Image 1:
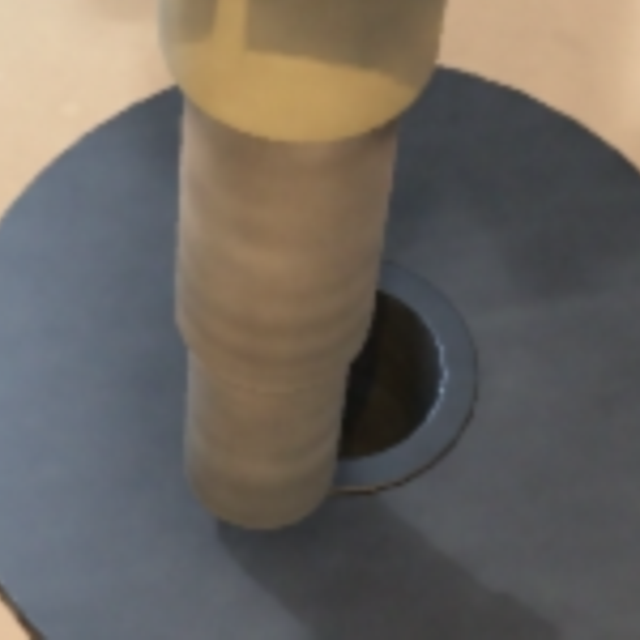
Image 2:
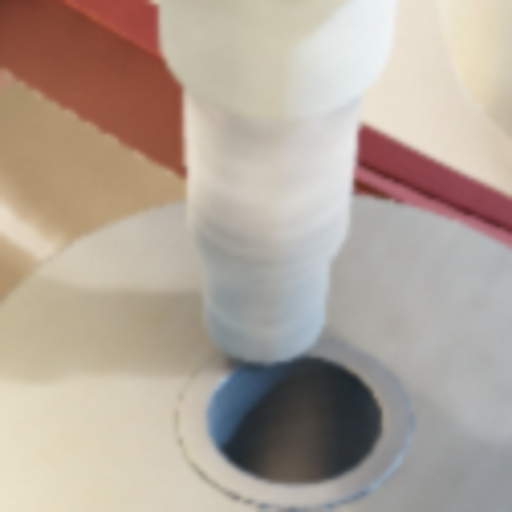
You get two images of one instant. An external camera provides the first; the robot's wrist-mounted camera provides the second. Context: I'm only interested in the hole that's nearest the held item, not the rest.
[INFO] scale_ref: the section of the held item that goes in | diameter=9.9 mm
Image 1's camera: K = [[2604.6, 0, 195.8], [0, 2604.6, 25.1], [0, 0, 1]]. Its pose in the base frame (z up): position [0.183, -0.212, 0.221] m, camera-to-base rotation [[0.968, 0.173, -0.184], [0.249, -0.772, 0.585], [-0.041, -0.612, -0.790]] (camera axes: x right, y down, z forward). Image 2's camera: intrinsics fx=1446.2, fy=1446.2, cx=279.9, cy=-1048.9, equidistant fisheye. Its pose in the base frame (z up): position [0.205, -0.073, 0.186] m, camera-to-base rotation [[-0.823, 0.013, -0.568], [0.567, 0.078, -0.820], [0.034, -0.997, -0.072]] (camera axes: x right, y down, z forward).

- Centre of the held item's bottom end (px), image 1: (258, 470)
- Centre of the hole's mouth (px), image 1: (340, 369)
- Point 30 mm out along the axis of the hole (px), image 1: (342, 113)
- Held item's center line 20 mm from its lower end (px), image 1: (274, 298)
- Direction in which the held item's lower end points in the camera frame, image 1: [-0.03, 0.65, 0.76]
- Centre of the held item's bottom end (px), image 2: (263, 321)
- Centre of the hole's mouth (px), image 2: (294, 418)
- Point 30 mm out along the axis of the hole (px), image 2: (312, 236)
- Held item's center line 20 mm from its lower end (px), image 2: (268, 215)
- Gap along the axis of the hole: 1 mm
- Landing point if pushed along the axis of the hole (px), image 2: (263, 329)
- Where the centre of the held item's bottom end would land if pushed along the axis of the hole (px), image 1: (259, 480)

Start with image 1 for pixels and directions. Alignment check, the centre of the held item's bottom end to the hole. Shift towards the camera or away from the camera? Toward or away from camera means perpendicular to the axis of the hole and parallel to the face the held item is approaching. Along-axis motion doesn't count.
Away

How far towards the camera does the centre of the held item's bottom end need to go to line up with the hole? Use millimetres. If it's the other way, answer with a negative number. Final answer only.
-8

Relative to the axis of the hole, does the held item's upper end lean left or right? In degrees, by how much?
4° right

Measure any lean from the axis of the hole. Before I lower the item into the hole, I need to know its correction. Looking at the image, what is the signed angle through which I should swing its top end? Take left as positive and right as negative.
4°

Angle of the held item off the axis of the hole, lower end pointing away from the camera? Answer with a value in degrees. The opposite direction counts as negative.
-3

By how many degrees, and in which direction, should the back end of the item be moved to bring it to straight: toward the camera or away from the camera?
3°, toward the camera

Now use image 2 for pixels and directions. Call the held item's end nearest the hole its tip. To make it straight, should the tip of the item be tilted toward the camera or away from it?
The tip should be tilted 5° toward the camera.

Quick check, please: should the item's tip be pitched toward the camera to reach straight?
Yes

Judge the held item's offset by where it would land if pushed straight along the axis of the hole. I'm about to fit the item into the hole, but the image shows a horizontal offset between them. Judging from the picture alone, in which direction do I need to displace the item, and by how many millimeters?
Right, 3 mm.

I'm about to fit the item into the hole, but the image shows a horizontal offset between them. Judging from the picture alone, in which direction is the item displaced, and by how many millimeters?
Left, 3 mm.
